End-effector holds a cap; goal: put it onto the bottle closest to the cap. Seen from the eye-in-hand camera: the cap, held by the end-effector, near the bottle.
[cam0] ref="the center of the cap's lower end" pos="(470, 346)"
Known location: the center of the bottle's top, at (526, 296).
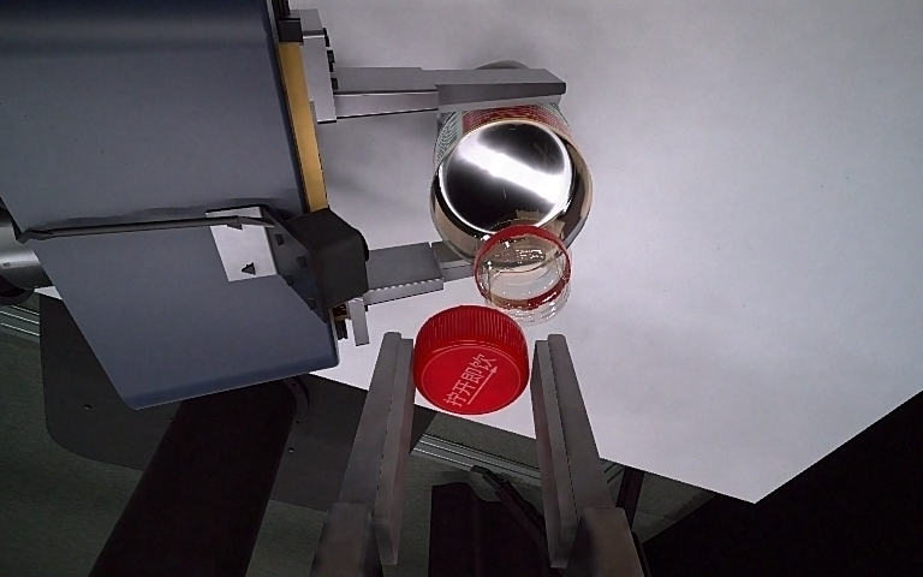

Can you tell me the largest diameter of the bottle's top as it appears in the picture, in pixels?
85
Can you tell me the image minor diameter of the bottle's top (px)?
65
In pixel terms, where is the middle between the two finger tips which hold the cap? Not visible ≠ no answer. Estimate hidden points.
(473, 361)
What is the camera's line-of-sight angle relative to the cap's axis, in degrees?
45
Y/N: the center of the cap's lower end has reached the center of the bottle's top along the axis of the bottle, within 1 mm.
no
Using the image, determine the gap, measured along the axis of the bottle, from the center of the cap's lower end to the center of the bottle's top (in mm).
19
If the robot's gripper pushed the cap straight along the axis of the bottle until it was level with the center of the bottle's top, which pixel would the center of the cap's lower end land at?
(469, 301)
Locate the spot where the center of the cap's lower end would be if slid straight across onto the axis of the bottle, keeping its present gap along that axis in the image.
(533, 341)
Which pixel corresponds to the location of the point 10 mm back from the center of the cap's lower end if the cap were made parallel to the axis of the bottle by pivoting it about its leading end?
(471, 373)
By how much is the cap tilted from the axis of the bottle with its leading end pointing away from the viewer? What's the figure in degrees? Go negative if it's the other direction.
-1
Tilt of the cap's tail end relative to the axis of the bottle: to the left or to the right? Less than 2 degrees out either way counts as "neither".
neither
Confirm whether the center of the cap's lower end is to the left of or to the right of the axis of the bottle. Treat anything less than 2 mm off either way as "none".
left
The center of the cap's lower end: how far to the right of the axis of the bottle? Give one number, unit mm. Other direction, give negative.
-17
